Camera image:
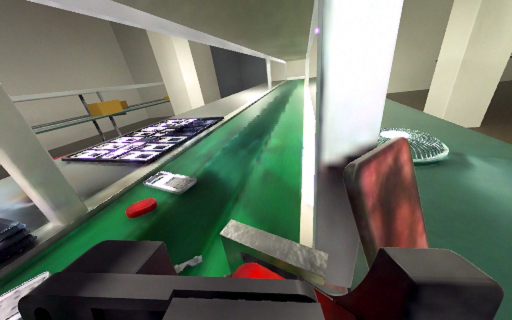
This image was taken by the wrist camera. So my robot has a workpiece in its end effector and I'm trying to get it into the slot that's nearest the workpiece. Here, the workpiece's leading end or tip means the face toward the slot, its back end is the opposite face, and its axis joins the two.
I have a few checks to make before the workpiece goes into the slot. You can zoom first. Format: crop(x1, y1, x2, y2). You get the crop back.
crop(200, 160, 360, 320)
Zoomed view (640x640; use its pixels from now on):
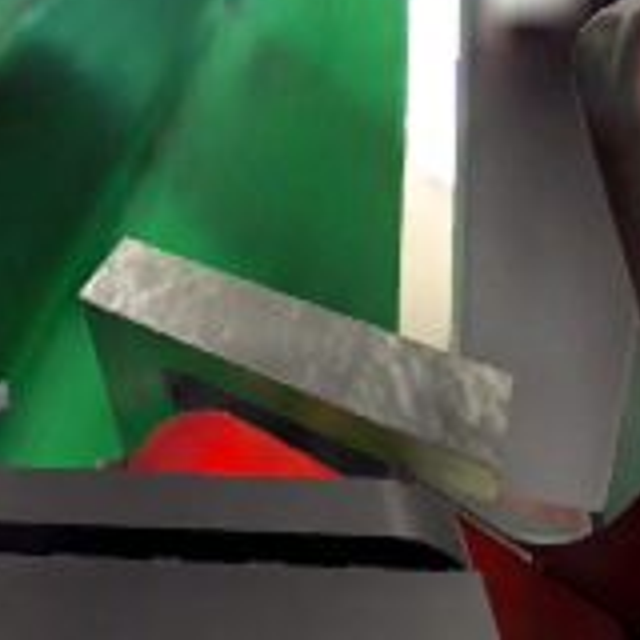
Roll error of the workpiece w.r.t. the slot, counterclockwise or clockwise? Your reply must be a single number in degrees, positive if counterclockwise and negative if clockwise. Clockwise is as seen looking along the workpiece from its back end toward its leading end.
-8
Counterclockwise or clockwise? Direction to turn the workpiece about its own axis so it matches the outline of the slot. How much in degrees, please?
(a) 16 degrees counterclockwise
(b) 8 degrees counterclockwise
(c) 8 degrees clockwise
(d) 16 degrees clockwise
b
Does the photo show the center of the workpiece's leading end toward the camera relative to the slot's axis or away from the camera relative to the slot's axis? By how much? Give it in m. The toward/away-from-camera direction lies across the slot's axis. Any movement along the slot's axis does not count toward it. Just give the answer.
0.0124 m toward
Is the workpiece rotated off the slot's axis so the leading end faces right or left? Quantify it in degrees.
1 degree right
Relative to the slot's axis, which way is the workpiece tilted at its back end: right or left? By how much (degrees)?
1 degree left
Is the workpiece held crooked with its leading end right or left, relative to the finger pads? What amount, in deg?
Hard to tell from this view: somewhere between 32 degrees left and 36 degrees right. I'd look again from closer, or from another side.
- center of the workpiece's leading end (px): x=293, y=460
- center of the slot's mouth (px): x=273, y=433
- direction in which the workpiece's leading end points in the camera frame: [0.47, -0.44, 0.77]
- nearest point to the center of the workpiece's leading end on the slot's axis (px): x=256, y=469
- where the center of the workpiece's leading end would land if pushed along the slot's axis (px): x=308, y=421
